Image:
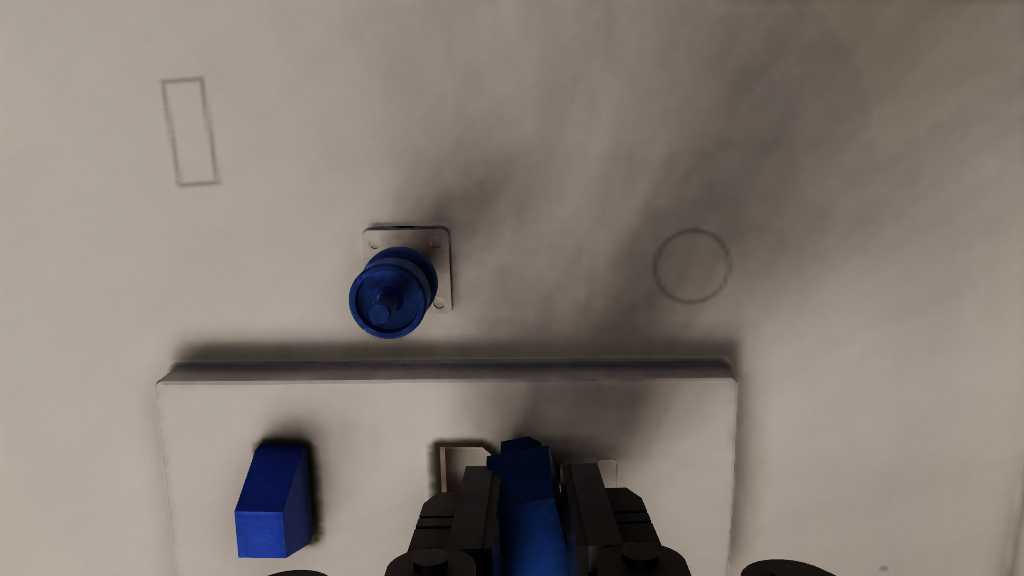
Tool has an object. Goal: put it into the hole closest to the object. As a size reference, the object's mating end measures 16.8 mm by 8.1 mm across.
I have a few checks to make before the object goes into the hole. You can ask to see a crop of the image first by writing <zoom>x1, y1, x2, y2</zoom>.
<zoom>350, 246, 680, 576</zoom>
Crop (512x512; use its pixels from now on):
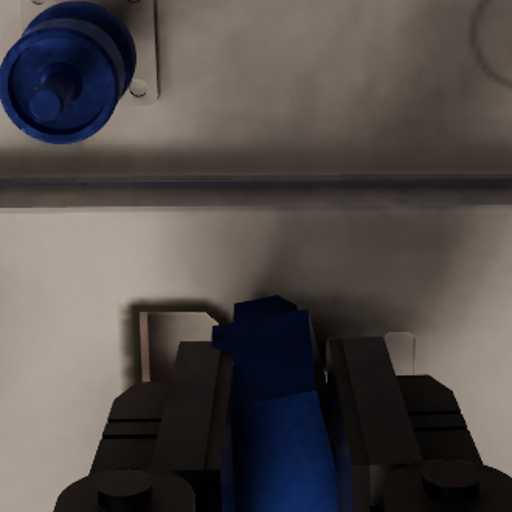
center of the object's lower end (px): [277, 352]
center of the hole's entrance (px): [183, 381]
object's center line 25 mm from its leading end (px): [282, 475]
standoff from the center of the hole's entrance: 1.5 mm
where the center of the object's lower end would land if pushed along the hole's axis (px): [277, 347]
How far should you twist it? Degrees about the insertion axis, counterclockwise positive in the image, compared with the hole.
-12.3
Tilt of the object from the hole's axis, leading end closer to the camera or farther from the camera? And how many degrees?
closer, 5.8 deg
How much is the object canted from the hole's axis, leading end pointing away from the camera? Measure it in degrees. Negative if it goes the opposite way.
-5.8
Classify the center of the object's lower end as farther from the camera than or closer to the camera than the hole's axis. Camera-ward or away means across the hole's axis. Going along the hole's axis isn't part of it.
closer
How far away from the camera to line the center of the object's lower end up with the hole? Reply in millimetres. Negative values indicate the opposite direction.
+5.9
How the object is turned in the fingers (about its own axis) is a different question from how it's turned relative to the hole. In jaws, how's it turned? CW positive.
-10.9°
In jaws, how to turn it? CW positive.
+10.9°
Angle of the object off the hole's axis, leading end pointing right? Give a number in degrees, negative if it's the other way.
-1.4
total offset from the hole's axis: 13.3 mm
